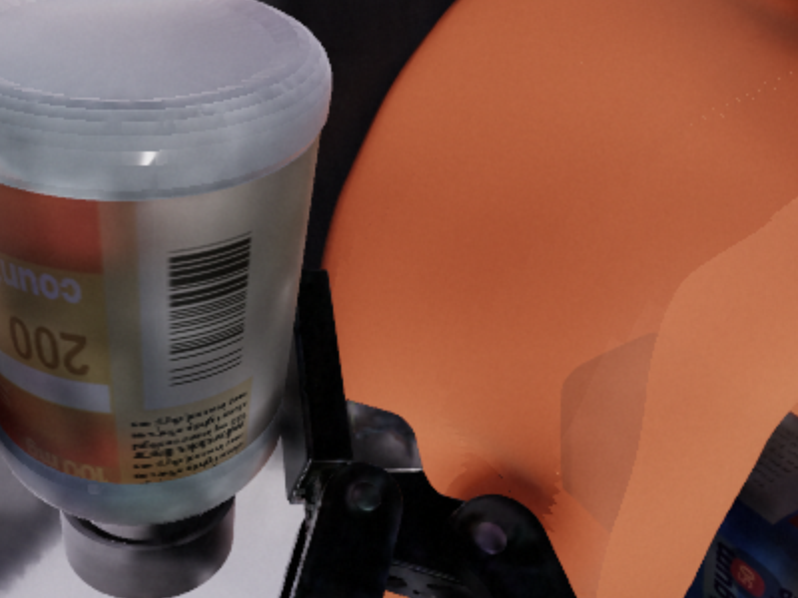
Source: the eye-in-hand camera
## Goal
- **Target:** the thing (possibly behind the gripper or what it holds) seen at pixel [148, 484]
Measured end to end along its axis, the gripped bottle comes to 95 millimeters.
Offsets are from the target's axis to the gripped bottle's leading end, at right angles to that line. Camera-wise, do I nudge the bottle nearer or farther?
farther

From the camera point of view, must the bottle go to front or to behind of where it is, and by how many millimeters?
To behind, 2.1 mm

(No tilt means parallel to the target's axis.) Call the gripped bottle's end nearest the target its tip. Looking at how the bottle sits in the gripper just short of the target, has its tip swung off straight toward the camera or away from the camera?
Its tip has swung 11° away from the camera.

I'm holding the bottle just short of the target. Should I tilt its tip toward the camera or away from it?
Toward the camera.

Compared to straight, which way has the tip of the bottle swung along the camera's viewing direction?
Away from the camera
